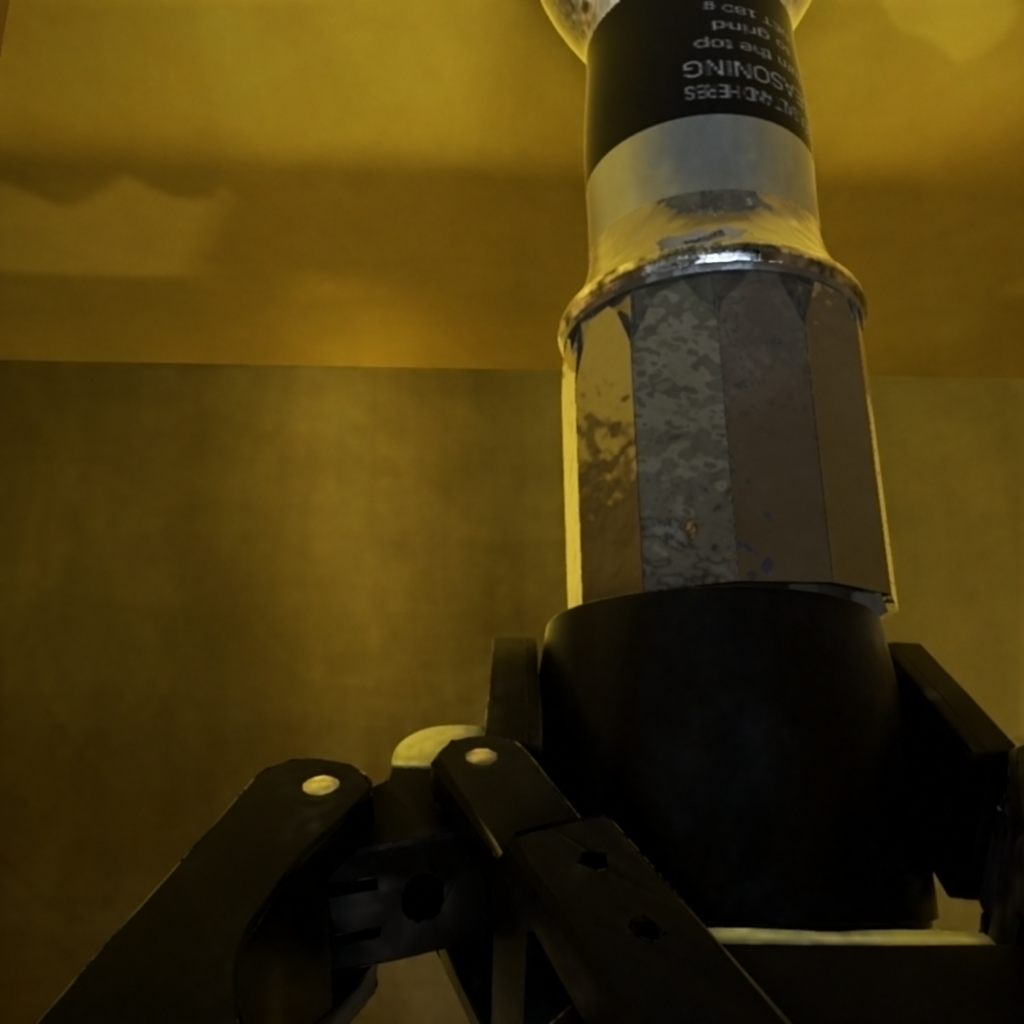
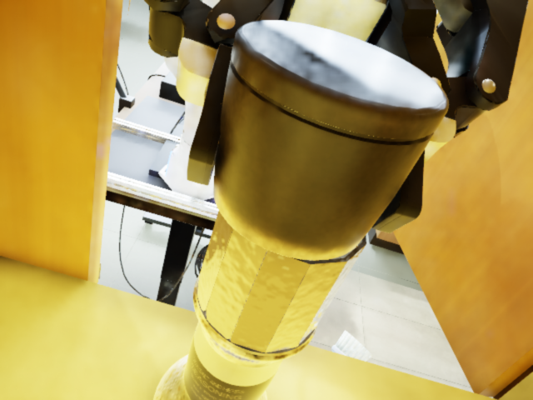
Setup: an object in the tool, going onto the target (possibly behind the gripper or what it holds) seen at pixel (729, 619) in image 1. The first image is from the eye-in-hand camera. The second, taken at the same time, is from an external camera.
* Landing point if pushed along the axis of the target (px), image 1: [708, 620]
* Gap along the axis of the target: 0.6 mm
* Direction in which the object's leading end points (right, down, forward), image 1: [0.01, -0.95, 0.32]
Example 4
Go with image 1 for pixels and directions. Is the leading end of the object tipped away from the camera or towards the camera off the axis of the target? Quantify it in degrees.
Away, 1°
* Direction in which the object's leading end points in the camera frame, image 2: [-0.27, 0.77, 0.58]
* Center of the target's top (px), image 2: [297, 207]
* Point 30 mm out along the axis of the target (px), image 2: [331, 130]
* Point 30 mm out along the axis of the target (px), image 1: [744, 820]
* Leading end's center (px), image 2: [289, 205]
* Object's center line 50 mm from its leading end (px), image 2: [345, 59]
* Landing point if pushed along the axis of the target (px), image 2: [288, 206]
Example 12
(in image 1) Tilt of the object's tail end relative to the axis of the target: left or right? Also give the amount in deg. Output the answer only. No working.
Left, 1°
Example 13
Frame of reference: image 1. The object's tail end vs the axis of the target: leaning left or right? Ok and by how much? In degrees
Left, 1°
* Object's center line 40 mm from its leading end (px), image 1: [722, 897]
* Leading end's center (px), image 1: [708, 624]
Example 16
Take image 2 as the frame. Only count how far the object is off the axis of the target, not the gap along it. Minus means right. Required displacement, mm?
-2.9 mm
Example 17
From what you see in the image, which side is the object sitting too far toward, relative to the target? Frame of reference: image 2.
The left
